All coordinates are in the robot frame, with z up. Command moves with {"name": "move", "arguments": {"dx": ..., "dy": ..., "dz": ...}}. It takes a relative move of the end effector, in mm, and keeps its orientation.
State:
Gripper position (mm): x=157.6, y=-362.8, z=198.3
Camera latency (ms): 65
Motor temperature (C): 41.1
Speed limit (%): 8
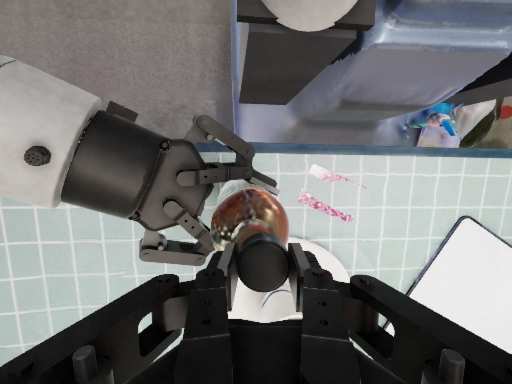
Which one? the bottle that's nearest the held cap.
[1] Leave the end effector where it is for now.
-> {"name": "move", "arguments": {"dx": 0.0, "dy": 0.0, "dz": 0.0}}
